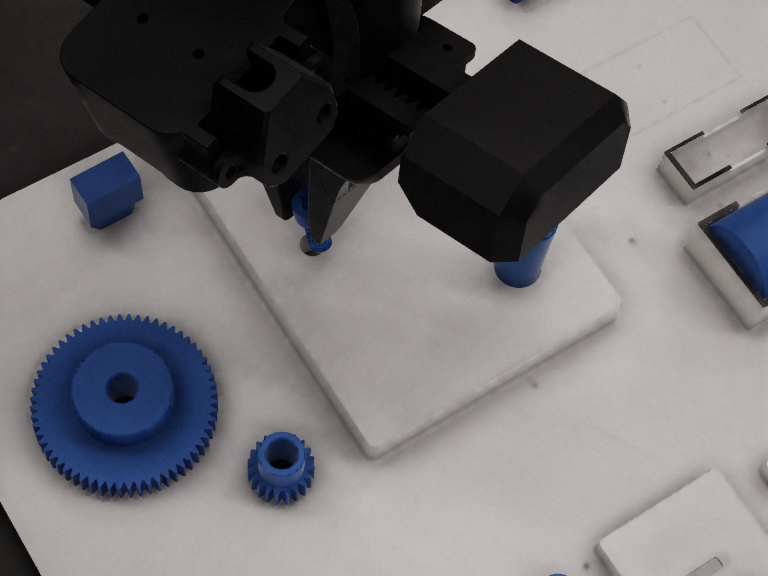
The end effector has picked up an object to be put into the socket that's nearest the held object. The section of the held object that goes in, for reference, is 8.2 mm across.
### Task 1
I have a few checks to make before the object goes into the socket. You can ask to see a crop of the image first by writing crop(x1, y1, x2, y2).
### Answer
crop(280, 190, 380, 290)
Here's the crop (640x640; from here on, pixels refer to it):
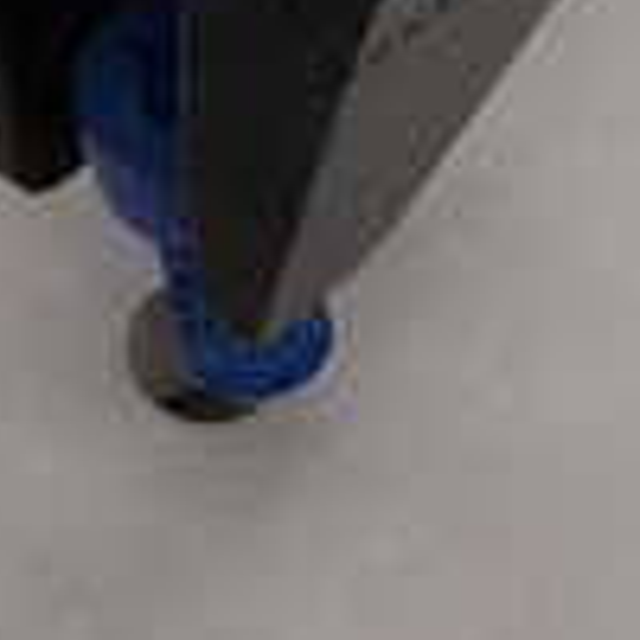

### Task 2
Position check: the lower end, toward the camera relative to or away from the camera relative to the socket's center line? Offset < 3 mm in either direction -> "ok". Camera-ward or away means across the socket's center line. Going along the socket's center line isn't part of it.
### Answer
ok

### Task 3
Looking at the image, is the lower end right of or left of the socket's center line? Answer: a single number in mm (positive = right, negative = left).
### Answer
2.9

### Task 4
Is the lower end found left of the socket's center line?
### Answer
No

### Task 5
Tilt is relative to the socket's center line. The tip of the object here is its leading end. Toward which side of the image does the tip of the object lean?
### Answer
Right

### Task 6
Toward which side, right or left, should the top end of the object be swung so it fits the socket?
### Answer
right

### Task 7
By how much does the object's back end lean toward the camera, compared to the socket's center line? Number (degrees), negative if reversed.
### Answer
-2.6
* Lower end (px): (260, 340)
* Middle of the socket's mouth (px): (207, 348)
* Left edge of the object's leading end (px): (185, 340)
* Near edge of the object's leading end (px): (254, 406)
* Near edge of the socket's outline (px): (201, 421)
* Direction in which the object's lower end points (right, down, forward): [0.10, 0.47, 0.88]
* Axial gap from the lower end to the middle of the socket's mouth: 1.9 mm
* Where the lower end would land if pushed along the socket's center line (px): (258, 355)
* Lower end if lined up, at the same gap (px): (208, 332)
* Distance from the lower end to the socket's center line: 2.9 mm
